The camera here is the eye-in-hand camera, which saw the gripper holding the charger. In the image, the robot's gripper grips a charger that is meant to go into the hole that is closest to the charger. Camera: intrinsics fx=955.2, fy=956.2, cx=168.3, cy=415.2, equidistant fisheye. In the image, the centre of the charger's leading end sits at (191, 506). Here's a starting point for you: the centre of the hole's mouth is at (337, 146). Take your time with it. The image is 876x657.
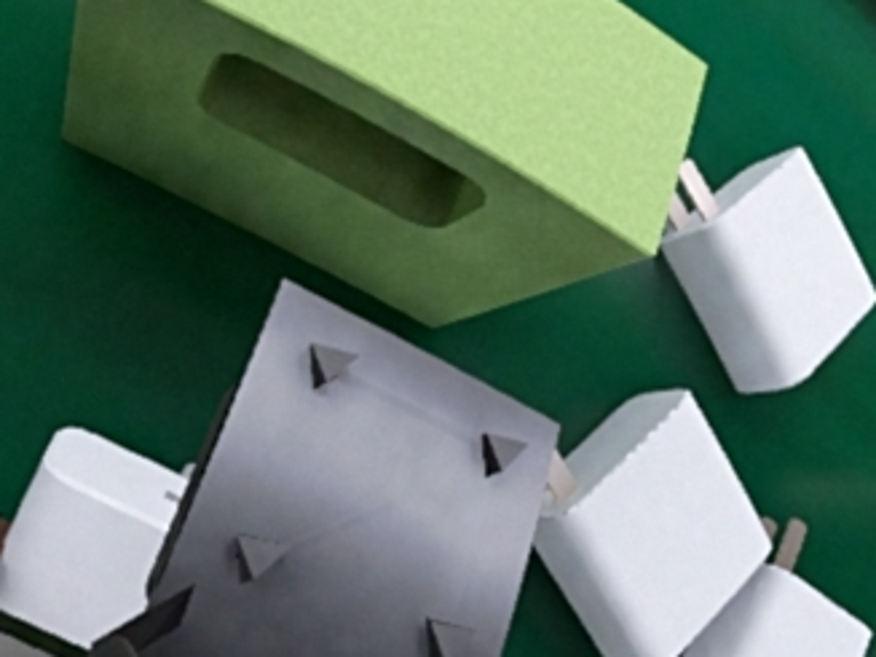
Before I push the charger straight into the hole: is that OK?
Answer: Not yet. Swing the charger's rear end 2.8° to the right and 19.2° toward the viewer, pivoting on its leading end. Move the charger 0.29 cm to the left and 0.71 cm toward the viewer. Then push it straight in.

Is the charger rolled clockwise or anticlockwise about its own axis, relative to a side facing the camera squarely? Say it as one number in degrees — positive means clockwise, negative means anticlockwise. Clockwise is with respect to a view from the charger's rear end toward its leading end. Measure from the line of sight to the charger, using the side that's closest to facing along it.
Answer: +9.1

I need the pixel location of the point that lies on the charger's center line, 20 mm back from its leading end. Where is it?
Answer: (139, 603)

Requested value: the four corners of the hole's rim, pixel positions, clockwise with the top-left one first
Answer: (219, 41), (501, 196), (431, 235), (189, 106)

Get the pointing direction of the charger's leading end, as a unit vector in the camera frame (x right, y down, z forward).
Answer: [0.44, -0.87, -0.23]

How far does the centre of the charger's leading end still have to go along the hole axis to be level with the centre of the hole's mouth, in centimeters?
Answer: 6.58 cm

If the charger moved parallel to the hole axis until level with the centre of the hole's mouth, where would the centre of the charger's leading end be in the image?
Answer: (346, 168)

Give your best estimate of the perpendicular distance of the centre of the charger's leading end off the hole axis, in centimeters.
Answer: 0.76 cm
